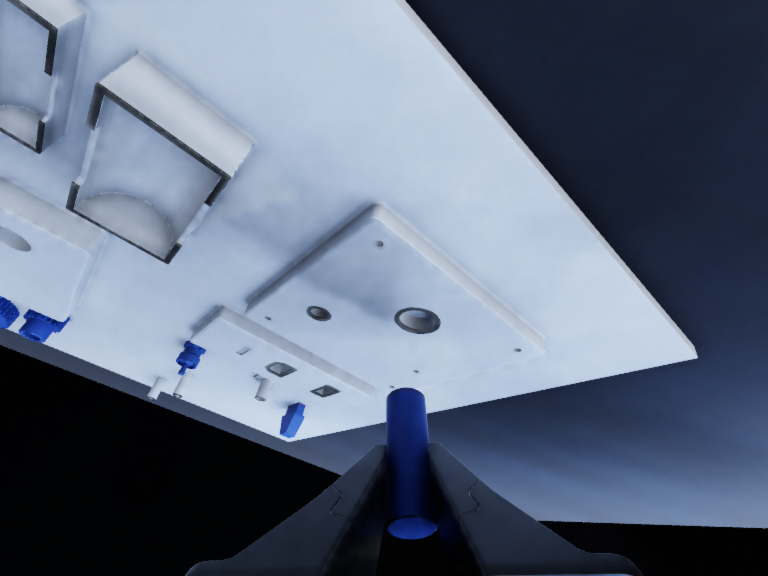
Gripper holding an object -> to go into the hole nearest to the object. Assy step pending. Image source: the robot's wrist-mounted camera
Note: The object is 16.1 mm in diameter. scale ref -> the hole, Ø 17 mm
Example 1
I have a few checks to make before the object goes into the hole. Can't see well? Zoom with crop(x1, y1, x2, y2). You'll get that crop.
crop(250, 256, 570, 576)
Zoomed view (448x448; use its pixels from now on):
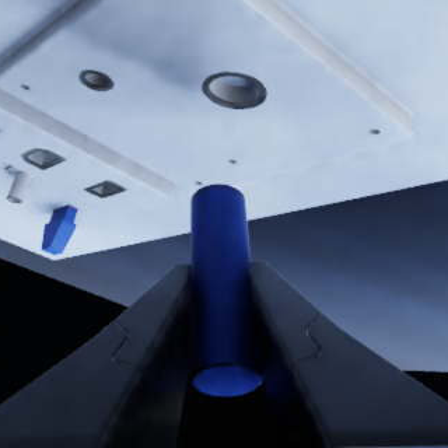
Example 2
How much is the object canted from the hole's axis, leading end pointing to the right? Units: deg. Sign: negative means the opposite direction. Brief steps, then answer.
Leading end at (217, 200)
30 mm back along its center line: (222, 298)
If it were straight, that would be at (201, 309)
The difference has a component of 19.1 px to the right
At about 3.92 px/mm, that's 19.1 / 3.92 = 4.9 mm
Its rear end leans asin(4.9 / 30) = 9° that way, so its leading end points to the left
So: -9
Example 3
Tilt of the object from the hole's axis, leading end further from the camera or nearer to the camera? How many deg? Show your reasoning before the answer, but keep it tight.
If it were straight, the object would be seen about 68° from end-on
It's seen about 52° from end-on
Its rear end leans 68 - 52 = 16° nearer to the camera, so its leading end points further from the camera
So: 16 degrees further
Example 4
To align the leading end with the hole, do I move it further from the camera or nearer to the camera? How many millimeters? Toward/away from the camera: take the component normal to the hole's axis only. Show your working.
Leading end at (217, 200), hole at (234, 91)
Gap along the axis ≈ 37.7 mm
Pushed straight in, it lands at (233, 94)
Its miss has a component of 3.5 px further from the camera
Scale that way ≈ 1.63 px/mm
Offset = 3.5 / 1.63 = 2.1 mm
So: 2.1 mm nearer
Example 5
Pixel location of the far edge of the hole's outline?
(232, 104)
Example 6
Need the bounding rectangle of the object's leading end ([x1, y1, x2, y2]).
[190, 182, 244, 217]
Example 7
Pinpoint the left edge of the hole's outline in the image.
(208, 87)
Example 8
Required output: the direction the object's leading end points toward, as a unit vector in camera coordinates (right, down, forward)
[0.00, -0.58, 0.81]
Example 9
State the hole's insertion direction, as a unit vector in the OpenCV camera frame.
[0.18, -0.78, 0.60]
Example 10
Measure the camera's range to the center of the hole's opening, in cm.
18.4 cm
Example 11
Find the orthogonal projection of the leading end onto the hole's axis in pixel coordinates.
(218, 197)
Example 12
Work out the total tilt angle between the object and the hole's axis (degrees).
19
